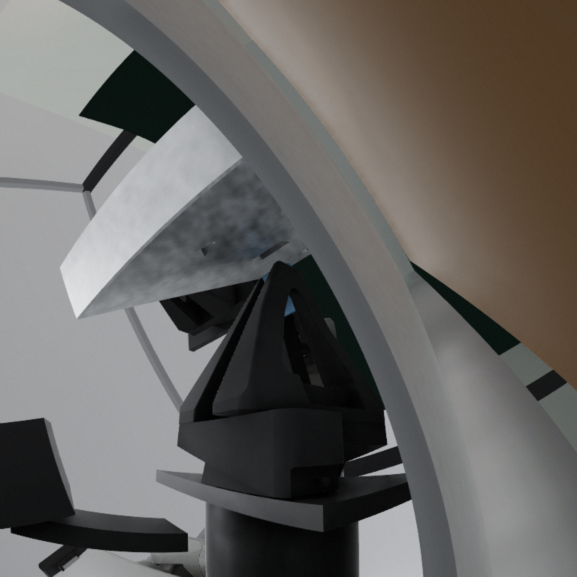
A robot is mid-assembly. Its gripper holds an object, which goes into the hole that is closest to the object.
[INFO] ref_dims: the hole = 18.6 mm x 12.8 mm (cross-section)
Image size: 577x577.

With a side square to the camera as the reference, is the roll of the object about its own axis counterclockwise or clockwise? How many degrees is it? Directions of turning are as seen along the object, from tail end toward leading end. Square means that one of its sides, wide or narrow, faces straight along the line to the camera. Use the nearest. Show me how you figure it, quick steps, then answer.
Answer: Across its leading end, its midline runs from (265, 275) to (285, 261)
Square to the camera, that would run from (262, 275) to (287, 262)
So it's rolled about 30° counterclockwise
Answer: counterclockwise, 30 deg

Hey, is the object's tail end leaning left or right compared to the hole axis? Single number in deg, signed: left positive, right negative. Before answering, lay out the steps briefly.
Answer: Leading end at (275, 268)
10 mm back along its center line: (284, 286)
If it were straight, that would be at (284, 286)
The difference has a component of 0.0 px left
At about 2.0 px/mm, that's 0.0 / 2.0 = 0.0 mm
Its tail end leans asin(0.0 / 10) = 0° that way
Answer: 0

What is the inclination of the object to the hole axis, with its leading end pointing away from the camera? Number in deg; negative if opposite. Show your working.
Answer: If it were straight, the object would be seen about 82° from end-on
It's seen about 81° from end-on
Its tail end leans 82 - 81 = 1° toward the camera, so its leading end points away from the camera
Answer: 1

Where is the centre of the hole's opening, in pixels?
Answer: (271, 250)

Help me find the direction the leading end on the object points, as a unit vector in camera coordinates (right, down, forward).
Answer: [-0.48, -0.87, 0.08]

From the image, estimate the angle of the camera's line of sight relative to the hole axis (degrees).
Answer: 78 deg

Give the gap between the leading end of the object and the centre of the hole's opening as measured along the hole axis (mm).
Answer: 9.0 mm

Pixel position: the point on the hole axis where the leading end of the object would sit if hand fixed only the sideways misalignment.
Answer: (279, 266)

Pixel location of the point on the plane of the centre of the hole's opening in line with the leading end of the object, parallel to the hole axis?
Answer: (266, 253)

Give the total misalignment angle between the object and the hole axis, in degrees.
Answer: 1 deg
